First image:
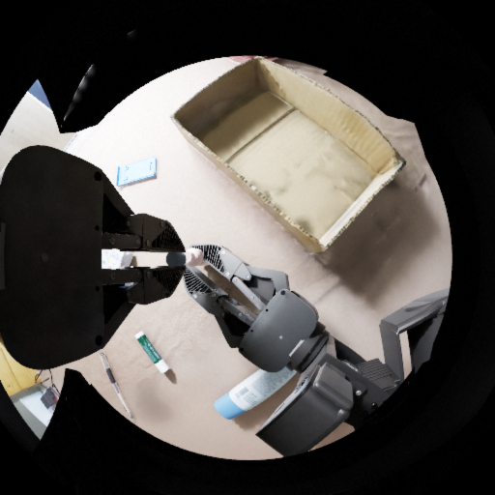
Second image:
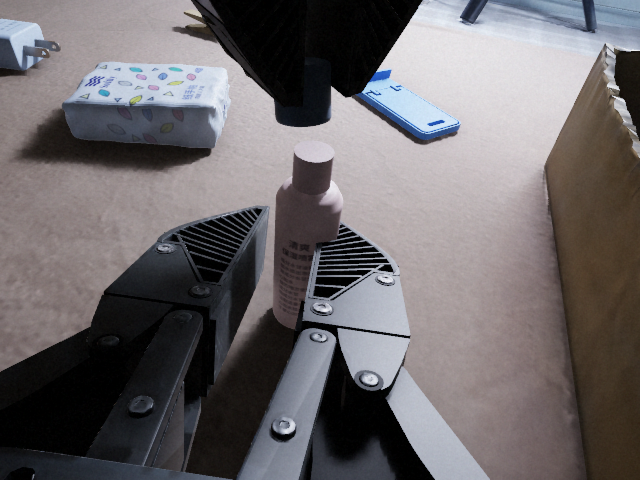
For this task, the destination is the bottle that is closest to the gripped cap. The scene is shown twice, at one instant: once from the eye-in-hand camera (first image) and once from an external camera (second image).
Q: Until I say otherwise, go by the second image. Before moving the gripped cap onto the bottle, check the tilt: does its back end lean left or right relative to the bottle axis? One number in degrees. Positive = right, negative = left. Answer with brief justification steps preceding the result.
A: Leading end at [303, 120]
10 mm back along its center line: [302, 81]
If it were straight, that would be at [306, 84]
The difference has a component of 4.6 px left
At about 3.89 px/mm, that's 4.6 / 3.89 = 1.2 mm
Its back end leans asin(1.2 / 10) = 7° that way, so its leading end points right
Final answer: -7
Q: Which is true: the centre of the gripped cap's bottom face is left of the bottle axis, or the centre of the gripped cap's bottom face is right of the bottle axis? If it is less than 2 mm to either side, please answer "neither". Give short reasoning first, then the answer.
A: Leading end at [303, 120], bottle at [314, 151]
Gap along the axis ≈ 8.3 mm
Pushed straight on, it lands at [301, 146]
Its miss has a component of 12.8 px left
Scale that way ≈ 3.54 px/mm
Offset = 12.8 / 3.54 = 3.6 mm
Final answer: Left
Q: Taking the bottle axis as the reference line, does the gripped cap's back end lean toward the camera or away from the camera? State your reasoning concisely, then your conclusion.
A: If it were straight, the gripped cap would be seen about 62° from end-on
It's seen about 75° from end-on
Its back end leans 75 - 62 = 13° away from the camera, so its leading end points toward the camera
Final answer: Away
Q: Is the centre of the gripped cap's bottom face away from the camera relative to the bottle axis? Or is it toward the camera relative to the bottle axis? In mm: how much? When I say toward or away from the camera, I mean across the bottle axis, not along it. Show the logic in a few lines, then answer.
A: The second image: leading end at [303, 120], bottle at [314, 151]
The first image: leading end at [180, 259], bottle at [186, 257]
Let g be the gap along the axis, d the offset away from the second image's camera, and s the offset to the right in the second image
s ≈ -3.6 mm
In the second image it looks 7.9 mm out along the axis: 0.85 g + 0.52 d + 0.01 s = 7.9
In the first image it looks 6.0 mm out along the axis: 0.38 g + 0.82 d - 0.43 s = 6.0
Solving: g = 8.4 mm, d = 1.5 mm
Final answer: Away, 1.5 mm
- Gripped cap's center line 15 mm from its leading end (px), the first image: [171, 259]
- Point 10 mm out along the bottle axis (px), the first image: [182, 256]
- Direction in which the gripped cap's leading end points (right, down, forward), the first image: [0.33, 0.05, 0.94]
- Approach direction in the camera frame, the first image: [0.09, 0.05, 0.99]
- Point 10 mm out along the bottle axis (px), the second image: [317, 118]
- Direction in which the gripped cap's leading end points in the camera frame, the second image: [0.03, 0.86, 0.50]
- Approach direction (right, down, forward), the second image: [-0.09, 0.73, 0.68]
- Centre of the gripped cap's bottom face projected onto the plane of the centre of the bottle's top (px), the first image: [183, 259]
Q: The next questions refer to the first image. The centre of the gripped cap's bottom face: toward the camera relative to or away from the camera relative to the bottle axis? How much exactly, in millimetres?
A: Away, 3.2 mm
